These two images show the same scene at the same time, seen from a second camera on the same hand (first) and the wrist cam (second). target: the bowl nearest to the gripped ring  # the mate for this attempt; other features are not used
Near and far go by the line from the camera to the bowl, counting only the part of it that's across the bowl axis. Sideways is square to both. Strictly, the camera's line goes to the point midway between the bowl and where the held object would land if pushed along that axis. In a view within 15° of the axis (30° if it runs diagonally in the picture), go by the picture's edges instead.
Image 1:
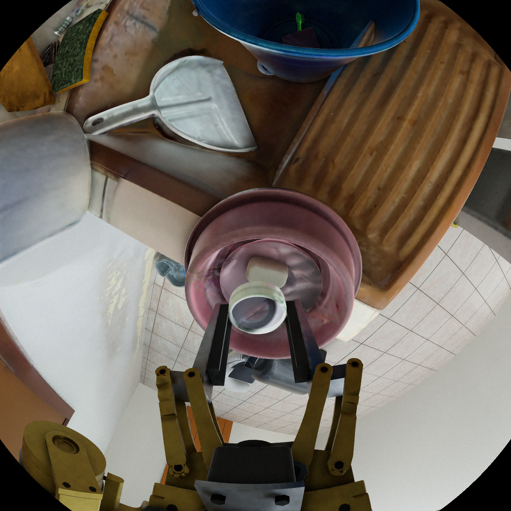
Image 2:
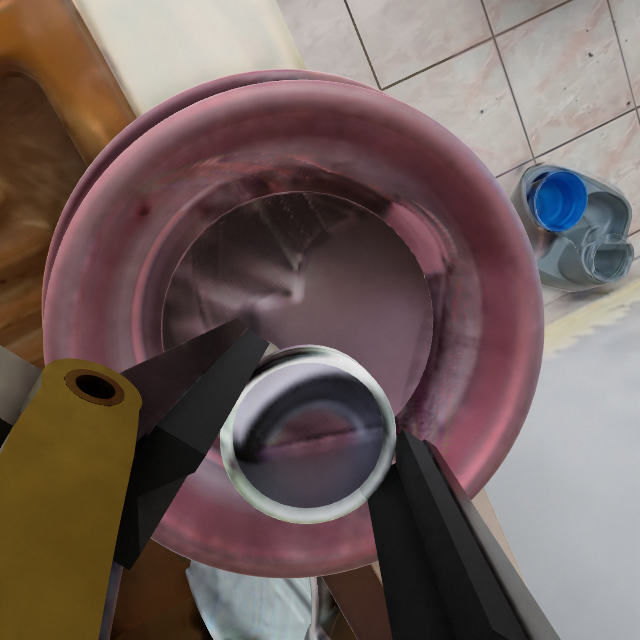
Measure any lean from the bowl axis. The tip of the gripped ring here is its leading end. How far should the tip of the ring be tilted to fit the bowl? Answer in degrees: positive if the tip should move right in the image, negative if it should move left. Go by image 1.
+7.9°
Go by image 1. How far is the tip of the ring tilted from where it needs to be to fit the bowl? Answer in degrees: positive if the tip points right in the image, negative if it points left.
-7.9°
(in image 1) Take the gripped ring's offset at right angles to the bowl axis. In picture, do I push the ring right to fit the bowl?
Yes
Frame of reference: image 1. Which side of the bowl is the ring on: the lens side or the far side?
the lens side
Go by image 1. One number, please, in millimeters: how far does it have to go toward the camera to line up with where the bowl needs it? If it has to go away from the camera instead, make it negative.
-17.8 mm
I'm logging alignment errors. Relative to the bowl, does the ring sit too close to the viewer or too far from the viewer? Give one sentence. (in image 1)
It sits too close to the viewer.
